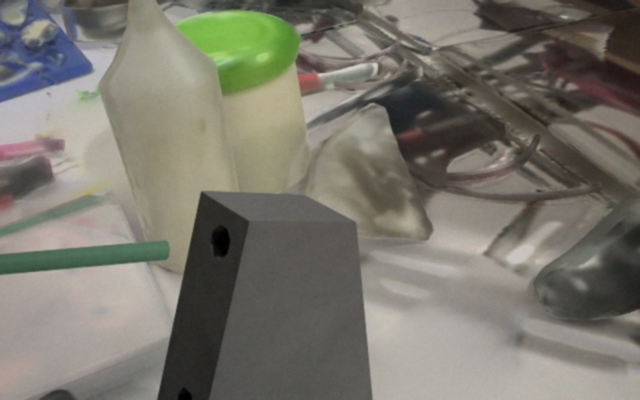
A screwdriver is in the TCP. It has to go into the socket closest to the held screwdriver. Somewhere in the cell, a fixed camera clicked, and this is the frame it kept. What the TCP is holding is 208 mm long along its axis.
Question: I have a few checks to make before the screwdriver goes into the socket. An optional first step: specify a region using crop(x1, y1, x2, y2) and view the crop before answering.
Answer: crop(90, 150, 260, 320)
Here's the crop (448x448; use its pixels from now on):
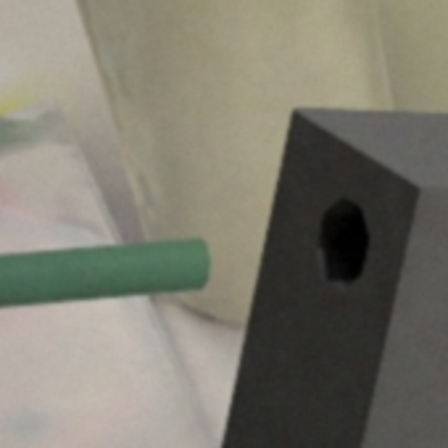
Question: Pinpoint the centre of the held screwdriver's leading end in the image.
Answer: (203, 264)
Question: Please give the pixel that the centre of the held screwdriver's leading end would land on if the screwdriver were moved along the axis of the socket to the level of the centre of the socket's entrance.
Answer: (341, 261)
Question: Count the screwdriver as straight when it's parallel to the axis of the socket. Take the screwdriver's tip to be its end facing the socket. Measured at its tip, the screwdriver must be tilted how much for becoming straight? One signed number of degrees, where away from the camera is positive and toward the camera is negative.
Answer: +8°
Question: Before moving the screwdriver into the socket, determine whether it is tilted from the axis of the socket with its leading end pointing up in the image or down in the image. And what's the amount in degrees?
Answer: up, 3°
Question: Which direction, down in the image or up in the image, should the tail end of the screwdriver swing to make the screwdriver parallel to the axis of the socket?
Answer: up
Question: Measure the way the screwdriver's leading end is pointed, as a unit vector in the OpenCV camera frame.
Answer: [0.83, -0.04, 0.56]
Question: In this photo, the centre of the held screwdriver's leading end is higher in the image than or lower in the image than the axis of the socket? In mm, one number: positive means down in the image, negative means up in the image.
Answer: 1.7
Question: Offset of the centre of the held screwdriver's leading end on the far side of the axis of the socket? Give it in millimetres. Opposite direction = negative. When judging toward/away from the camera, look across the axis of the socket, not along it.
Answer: 0.2
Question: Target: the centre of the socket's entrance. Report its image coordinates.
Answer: (342, 245)
